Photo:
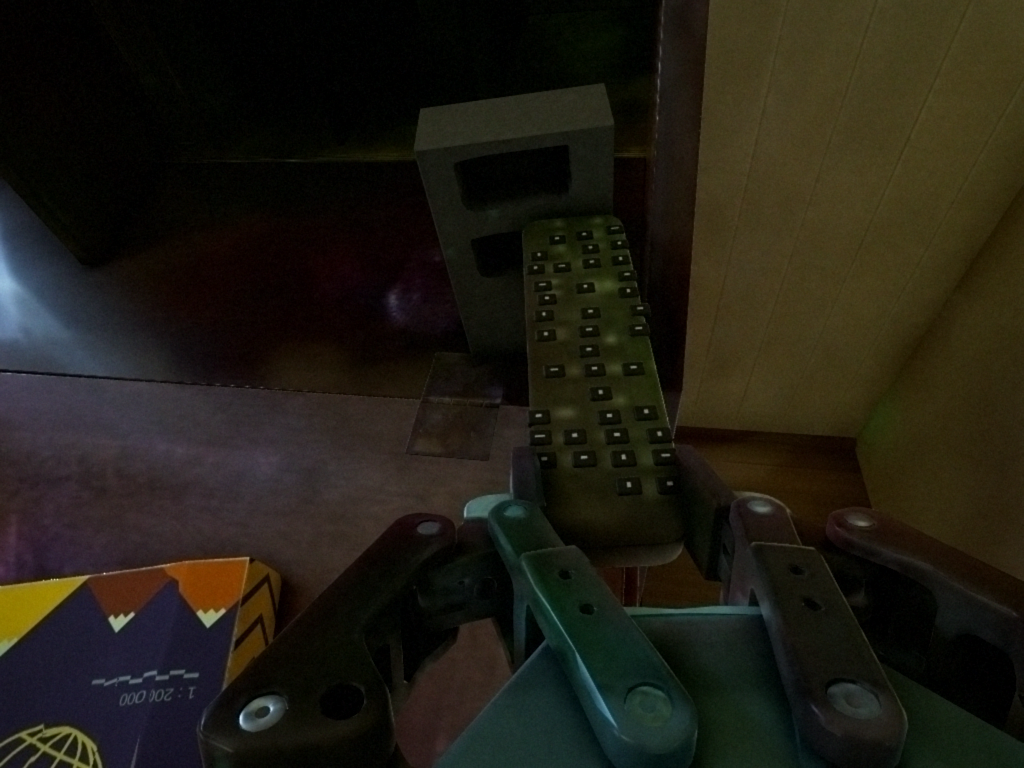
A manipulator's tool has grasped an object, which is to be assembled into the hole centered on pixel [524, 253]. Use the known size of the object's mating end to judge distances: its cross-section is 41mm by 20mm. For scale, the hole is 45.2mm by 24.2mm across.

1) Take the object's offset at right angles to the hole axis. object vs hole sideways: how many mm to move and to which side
20.7 mm, left

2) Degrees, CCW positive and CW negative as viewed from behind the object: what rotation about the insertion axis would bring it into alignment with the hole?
2°

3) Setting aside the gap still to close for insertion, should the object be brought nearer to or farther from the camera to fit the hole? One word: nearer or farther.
farther

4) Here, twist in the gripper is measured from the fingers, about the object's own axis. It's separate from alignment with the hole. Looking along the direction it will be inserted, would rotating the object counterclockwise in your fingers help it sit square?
No

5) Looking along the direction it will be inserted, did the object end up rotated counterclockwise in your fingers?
Yes
